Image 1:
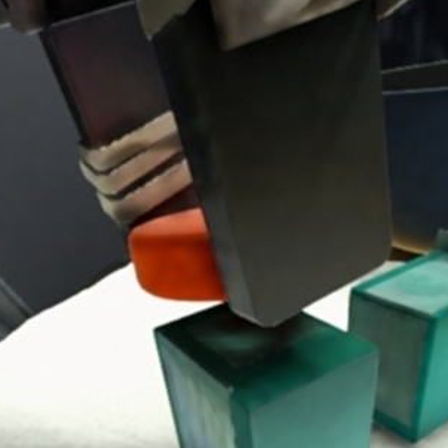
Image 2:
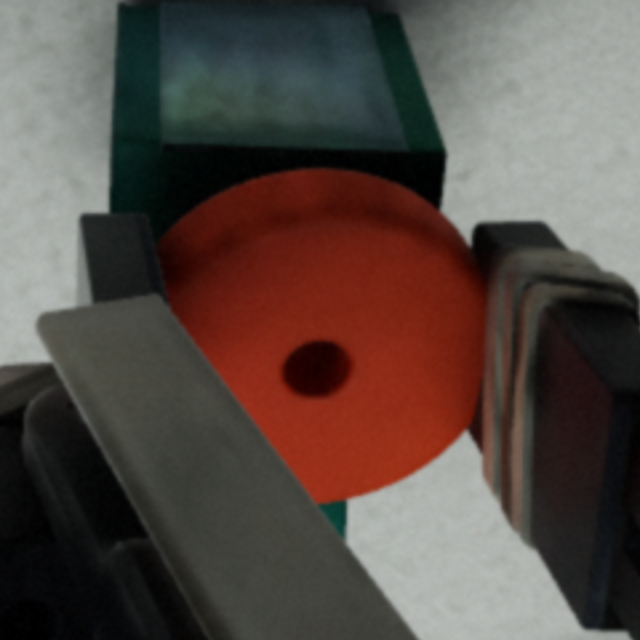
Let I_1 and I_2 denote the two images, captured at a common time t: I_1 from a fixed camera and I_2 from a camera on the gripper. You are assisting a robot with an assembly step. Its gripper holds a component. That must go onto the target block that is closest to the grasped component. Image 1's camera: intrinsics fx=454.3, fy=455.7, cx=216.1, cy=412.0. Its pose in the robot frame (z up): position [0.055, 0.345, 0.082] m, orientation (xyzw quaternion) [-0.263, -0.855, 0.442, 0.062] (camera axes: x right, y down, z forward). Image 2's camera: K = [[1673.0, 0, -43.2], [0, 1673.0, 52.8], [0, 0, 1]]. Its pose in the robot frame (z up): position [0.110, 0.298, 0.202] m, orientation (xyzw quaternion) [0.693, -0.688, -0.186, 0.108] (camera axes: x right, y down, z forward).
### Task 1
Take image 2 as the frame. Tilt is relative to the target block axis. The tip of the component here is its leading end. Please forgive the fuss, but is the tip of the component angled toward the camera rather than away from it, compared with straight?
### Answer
Yes

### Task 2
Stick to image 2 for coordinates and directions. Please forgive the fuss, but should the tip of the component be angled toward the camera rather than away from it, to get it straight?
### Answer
No

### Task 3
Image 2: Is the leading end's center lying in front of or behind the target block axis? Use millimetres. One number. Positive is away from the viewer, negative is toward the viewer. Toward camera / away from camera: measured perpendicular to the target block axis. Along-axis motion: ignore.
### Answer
+1.4

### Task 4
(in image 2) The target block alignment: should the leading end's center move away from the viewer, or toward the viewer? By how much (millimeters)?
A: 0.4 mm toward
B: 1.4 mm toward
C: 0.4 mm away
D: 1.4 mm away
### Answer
B

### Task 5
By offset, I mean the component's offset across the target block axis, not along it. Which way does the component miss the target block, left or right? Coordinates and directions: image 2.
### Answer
right

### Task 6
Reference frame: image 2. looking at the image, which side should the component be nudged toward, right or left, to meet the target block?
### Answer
left

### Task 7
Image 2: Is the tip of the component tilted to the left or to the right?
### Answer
The tip is tilted to the left.

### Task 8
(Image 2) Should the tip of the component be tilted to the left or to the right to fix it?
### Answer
The tip should be tilted to the right.
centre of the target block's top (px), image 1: (252, 331)
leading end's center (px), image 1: (245, 271)
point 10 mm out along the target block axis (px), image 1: (247, 277)
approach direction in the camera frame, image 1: [0.13, 0.79, 0.60]
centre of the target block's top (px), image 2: (272, 253)
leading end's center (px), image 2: (299, 314)
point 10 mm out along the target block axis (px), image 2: (278, 304)
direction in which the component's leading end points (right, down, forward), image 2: [-0.01, -0.46, 0.89]
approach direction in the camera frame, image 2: [0.11, -0.41, 0.91]
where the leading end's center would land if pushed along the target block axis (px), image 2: (292, 262)
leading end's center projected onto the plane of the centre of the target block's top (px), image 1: (250, 325)
